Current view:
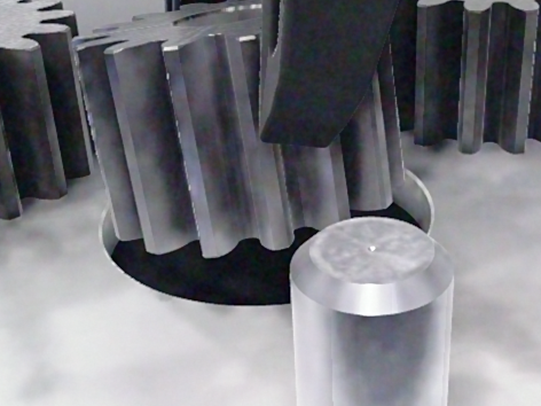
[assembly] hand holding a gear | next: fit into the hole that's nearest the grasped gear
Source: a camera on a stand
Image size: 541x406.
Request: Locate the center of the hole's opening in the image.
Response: (267, 208)
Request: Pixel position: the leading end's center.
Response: (258, 195)
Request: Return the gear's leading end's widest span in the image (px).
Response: 295 px
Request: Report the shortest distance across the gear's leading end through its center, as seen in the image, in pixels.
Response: 98 px
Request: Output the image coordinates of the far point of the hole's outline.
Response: (262, 139)
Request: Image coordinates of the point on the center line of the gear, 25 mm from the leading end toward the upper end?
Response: (229, 23)
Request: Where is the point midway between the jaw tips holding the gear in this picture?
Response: (235, 119)
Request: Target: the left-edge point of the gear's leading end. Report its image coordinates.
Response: (113, 218)
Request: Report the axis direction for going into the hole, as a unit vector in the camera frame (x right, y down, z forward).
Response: [0.03, 0.88, 0.47]
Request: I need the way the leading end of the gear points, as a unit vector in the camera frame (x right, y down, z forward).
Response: [0.13, 0.93, 0.33]
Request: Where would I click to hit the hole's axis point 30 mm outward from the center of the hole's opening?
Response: (255, 17)
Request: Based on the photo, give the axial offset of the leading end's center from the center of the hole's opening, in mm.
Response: 5.3 mm
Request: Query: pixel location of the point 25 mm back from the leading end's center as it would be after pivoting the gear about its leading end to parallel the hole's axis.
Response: (247, 28)
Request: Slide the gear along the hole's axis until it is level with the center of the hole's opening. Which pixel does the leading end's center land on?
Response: (261, 227)
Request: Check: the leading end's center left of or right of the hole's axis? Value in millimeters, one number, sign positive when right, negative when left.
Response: -1.2
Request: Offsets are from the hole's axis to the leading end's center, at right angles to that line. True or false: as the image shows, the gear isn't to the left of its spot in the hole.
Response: False
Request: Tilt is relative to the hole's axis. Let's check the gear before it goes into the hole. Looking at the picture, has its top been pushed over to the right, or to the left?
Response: Left
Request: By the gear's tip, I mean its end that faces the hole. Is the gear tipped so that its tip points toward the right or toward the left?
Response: Its tip points toward the right.
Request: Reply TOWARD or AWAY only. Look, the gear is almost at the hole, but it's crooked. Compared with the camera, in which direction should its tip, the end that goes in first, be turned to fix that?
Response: AWAY
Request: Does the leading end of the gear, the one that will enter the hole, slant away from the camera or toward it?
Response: toward
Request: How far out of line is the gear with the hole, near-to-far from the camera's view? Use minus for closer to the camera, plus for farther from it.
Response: -5.7 mm
